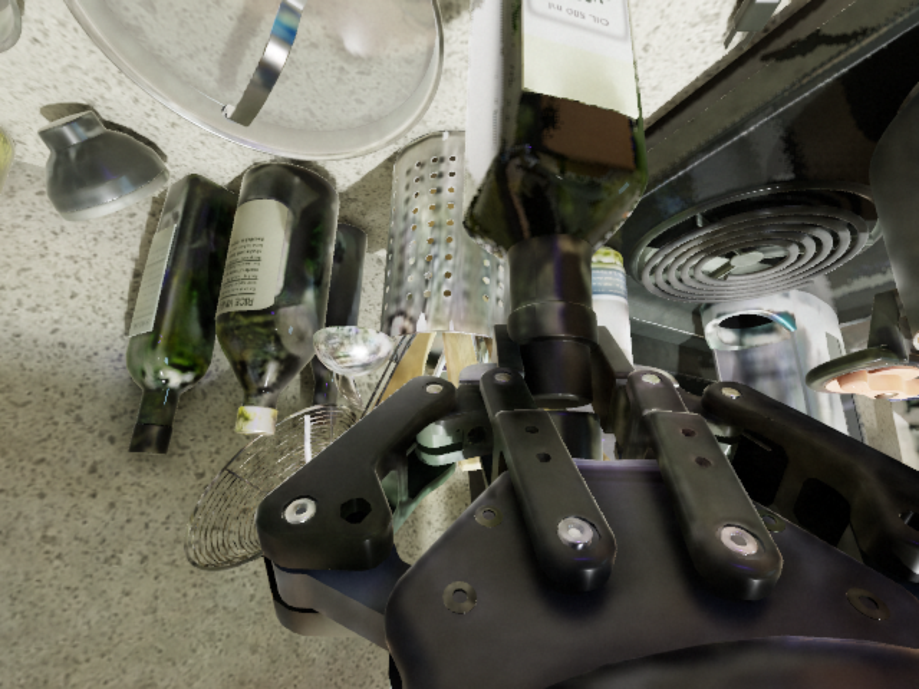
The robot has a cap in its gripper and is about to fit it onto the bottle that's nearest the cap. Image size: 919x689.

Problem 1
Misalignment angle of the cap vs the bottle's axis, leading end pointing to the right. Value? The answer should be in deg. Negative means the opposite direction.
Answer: 1
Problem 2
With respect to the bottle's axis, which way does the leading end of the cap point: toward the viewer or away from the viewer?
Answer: toward
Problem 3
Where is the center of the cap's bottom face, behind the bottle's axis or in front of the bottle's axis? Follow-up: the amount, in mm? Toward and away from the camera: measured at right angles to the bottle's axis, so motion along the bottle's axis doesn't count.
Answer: Hard to tell from this view: somewhere between 0 mm and 11 mm behind. A closer look or another angle would help.
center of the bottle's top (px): x=553, y=402
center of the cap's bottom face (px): x=553, y=414
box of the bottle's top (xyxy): [516, 395, 592, 409]
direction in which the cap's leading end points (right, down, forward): [0.02, -0.97, 0.23]
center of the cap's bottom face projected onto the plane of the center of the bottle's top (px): x=553, y=405
